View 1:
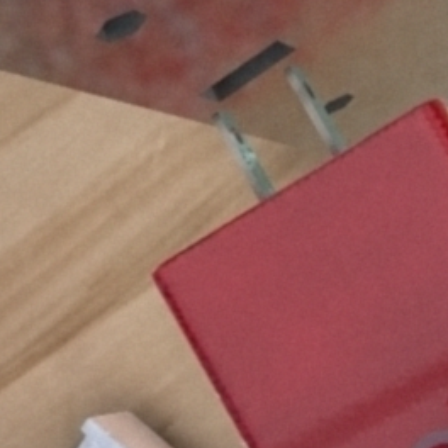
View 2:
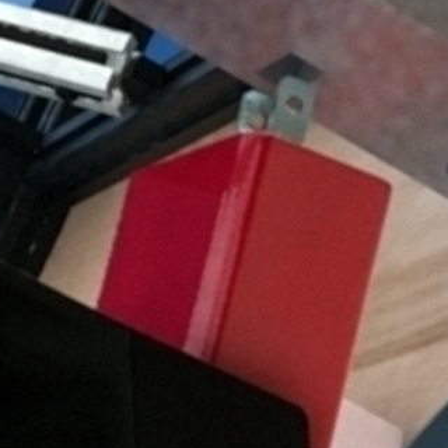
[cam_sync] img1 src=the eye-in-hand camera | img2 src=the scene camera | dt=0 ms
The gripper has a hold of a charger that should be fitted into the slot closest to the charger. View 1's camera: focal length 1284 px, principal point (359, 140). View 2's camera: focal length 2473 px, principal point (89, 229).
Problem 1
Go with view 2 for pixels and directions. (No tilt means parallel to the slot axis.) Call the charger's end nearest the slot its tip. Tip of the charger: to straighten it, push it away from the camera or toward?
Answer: Away
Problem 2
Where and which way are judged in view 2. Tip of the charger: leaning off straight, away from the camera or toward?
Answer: Toward
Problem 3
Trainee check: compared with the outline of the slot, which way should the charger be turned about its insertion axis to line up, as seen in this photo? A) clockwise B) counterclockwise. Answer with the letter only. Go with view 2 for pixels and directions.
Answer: B
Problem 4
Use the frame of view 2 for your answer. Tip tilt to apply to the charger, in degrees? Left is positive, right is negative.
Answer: -9°
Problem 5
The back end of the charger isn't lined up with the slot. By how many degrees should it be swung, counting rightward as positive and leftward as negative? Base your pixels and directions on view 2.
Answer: -9°
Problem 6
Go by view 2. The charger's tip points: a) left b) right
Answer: a
